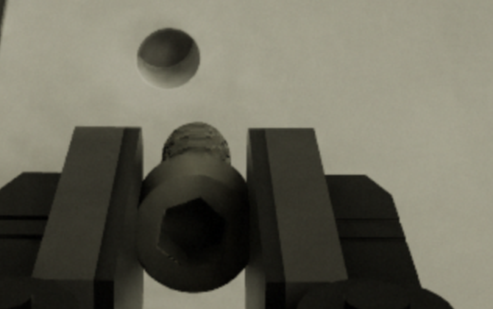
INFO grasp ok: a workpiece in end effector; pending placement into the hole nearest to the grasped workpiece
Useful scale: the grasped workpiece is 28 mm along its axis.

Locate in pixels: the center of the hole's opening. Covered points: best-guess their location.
(168, 59)
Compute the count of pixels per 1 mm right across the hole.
7.2
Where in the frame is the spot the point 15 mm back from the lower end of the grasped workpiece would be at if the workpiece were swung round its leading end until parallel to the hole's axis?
(209, 208)
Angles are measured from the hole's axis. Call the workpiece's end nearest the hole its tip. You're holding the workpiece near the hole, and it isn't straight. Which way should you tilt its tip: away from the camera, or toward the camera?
toward
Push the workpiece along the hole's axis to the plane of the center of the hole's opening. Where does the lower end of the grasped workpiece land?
(173, 61)
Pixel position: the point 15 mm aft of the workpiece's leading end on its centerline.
(195, 194)
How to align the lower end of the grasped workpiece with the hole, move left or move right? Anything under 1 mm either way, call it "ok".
ok
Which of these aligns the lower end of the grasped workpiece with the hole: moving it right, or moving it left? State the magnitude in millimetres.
1 mm left
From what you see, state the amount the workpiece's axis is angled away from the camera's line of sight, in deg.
16.2
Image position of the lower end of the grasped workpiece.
(196, 155)
